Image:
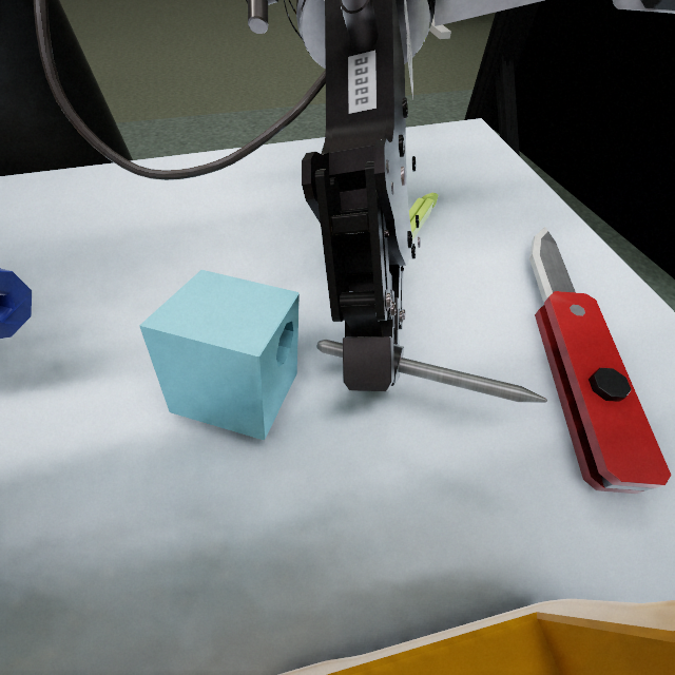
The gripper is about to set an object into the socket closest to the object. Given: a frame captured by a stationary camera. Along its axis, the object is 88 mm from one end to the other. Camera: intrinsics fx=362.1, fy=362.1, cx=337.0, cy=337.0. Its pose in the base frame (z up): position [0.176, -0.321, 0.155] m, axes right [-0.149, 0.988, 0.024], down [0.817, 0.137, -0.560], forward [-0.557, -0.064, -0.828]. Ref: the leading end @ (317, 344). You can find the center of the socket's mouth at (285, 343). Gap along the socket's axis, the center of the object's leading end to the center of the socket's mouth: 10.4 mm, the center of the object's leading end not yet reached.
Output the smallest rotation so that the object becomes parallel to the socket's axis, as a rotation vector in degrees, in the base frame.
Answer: [-7, 1, 4]

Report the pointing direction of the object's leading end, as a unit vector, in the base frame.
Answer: [-0.19, -0.97, -0.12]

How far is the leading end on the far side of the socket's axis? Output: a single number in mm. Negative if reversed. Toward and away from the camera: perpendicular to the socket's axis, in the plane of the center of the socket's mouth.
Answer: 11.8

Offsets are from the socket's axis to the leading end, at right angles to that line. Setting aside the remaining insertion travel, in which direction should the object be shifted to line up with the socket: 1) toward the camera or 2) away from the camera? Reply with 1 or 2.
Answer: 1

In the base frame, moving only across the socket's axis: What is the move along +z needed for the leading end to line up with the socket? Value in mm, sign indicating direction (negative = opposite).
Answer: 8.6

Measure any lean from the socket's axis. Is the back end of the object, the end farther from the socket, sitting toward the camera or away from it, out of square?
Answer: Toward the camera

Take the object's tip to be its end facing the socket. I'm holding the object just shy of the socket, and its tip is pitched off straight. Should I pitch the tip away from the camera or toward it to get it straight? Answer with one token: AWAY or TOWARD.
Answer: TOWARD

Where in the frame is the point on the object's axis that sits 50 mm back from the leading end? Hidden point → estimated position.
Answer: (438, 374)

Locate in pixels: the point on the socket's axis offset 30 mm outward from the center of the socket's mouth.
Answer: (359, 362)

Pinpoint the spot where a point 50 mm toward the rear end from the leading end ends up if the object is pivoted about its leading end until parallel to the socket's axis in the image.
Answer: (436, 374)

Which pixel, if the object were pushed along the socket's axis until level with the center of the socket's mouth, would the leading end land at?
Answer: (294, 338)
